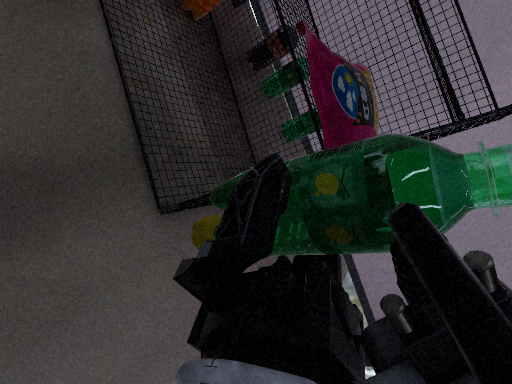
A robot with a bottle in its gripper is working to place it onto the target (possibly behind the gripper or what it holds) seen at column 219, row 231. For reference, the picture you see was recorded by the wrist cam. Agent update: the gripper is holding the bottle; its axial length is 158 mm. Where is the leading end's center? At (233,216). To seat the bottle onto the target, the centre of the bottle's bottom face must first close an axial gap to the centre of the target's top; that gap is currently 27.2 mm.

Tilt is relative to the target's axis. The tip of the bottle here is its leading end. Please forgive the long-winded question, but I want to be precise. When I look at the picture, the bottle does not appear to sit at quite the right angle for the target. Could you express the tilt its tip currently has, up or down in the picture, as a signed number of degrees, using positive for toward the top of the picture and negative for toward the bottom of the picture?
+6.8°
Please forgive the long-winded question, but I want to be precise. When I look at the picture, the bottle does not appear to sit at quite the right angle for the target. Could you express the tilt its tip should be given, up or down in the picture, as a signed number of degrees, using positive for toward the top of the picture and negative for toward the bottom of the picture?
-6.8°
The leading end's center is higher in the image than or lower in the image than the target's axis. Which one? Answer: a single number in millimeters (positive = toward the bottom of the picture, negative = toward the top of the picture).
-8.3
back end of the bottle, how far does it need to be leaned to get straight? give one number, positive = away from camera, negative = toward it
+1.7°
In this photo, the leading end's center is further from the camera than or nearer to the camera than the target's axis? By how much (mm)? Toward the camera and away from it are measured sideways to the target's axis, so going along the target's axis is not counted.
Nearer, 10.8 mm
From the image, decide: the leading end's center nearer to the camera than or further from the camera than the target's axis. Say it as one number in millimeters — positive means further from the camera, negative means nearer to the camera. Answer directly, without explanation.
-10.8
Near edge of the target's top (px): (207,235)
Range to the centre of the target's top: 22.6 cm
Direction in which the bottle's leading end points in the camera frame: [-0.80, 0.16, 0.58]
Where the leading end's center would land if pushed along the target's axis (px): (207,224)
